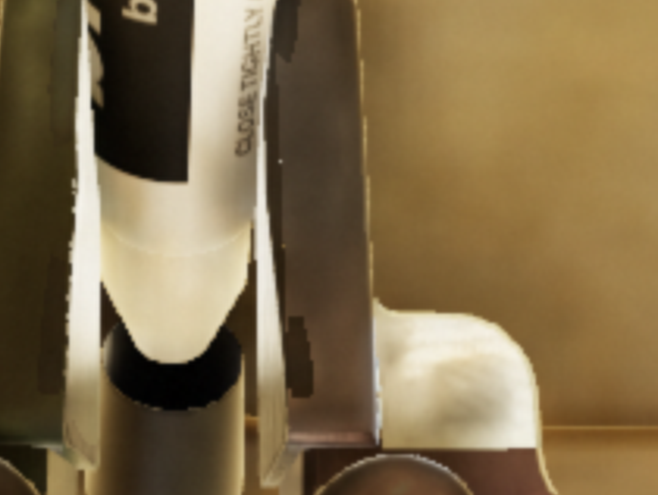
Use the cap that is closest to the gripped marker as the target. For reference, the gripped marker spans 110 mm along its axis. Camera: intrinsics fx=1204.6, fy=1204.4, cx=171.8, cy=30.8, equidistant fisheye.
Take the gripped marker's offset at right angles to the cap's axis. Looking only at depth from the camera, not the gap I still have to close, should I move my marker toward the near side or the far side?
Toward the near side.
